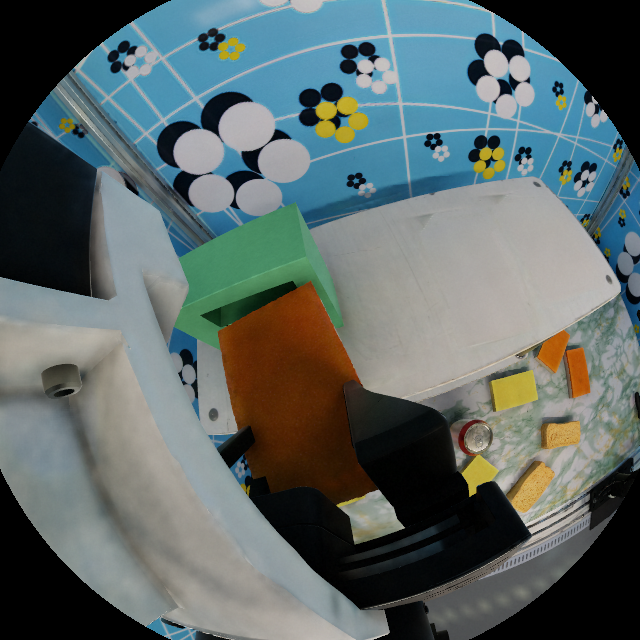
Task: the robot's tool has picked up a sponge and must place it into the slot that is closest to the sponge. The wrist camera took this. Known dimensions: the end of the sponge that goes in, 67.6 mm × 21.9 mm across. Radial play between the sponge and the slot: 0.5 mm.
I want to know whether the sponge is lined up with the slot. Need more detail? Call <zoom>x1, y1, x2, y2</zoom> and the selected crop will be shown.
<zoom>80, 220, 450, 590</zoom>
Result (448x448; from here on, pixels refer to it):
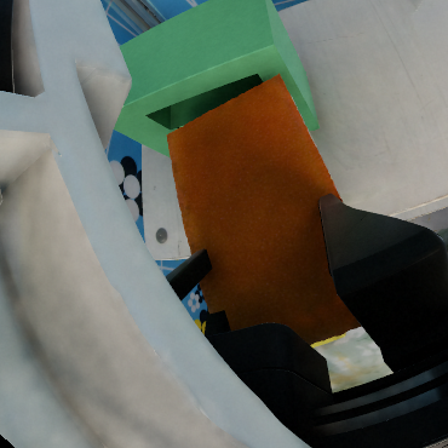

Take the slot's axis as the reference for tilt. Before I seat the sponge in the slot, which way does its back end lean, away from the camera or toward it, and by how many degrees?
Toward the camera, by 6 degrees.

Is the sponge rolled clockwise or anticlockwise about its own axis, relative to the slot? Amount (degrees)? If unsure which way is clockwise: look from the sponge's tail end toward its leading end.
1 deg clockwise

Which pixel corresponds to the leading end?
[228, 114]

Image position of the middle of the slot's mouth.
[206, 105]

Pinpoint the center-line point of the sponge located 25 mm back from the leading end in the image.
[241, 155]

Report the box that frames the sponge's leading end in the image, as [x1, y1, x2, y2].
[166, 72, 291, 148]

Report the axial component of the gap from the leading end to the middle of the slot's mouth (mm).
7.2

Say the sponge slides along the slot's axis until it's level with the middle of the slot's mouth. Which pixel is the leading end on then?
[227, 102]
